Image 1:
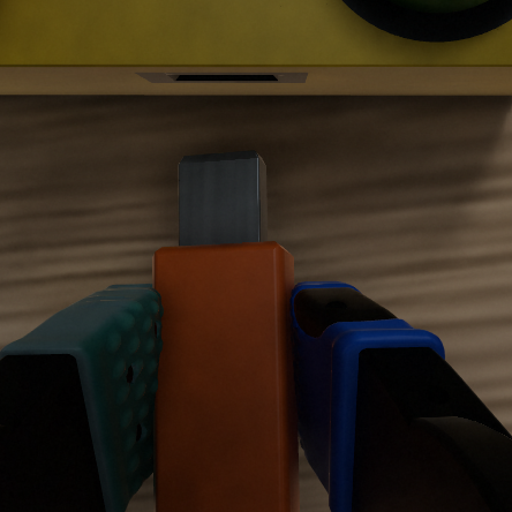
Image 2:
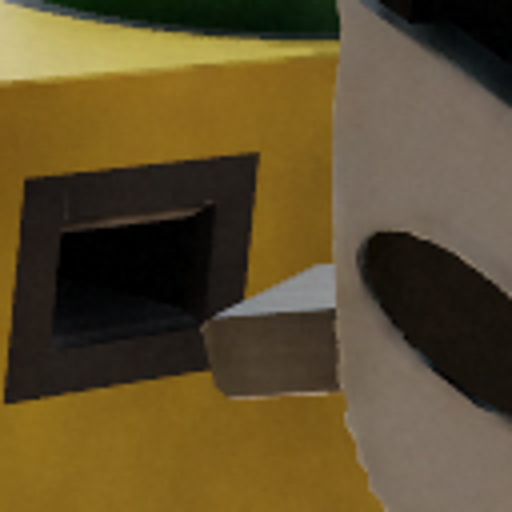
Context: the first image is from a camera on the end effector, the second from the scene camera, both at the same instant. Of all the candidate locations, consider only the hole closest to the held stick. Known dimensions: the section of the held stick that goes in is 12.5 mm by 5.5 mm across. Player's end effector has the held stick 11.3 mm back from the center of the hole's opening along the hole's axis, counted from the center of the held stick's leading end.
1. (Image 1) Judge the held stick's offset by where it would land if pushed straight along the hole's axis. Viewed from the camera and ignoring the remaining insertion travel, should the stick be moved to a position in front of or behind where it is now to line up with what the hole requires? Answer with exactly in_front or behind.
in_front

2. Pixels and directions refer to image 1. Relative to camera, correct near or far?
Near

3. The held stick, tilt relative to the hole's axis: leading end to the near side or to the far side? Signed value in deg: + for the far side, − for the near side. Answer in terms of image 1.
+15

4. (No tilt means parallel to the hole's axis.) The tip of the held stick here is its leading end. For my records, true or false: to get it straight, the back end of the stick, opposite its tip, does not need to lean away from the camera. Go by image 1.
False

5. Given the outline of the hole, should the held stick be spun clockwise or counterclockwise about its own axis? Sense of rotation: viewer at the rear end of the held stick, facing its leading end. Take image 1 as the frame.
clockwise

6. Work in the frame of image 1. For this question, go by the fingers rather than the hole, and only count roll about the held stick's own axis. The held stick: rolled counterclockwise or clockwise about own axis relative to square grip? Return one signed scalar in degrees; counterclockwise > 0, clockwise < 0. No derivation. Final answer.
+11

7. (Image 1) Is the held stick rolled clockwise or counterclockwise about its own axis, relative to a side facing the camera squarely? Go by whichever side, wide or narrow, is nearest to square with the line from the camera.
counterclockwise

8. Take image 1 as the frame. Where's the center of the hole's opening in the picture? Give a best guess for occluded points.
[224, 77]

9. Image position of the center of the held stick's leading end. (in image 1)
[222, 155]

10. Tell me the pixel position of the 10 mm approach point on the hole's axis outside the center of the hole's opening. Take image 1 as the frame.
[225, 147]

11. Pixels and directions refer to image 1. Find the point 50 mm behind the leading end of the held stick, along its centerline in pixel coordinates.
[227, 493]

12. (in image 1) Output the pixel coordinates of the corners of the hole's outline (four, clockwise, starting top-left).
[171, 75], [274, 75], [274, 80], [178, 80]

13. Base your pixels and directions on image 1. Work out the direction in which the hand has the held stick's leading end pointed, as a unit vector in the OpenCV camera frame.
[-0.02, -1.00, 0.10]

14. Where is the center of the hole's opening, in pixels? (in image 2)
[134, 275]

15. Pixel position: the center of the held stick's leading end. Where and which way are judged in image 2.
[256, 333]

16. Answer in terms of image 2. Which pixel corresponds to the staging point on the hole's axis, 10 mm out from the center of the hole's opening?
[249, 304]

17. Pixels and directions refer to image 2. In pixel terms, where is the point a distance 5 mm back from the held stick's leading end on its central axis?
[316, 328]

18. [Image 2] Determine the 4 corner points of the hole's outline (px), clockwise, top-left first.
[66, 227], [210, 209], [199, 320], [55, 342]

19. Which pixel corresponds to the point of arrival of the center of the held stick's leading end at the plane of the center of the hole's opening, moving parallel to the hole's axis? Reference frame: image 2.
[126, 298]

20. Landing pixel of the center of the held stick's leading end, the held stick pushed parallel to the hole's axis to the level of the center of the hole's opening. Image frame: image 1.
[221, 79]
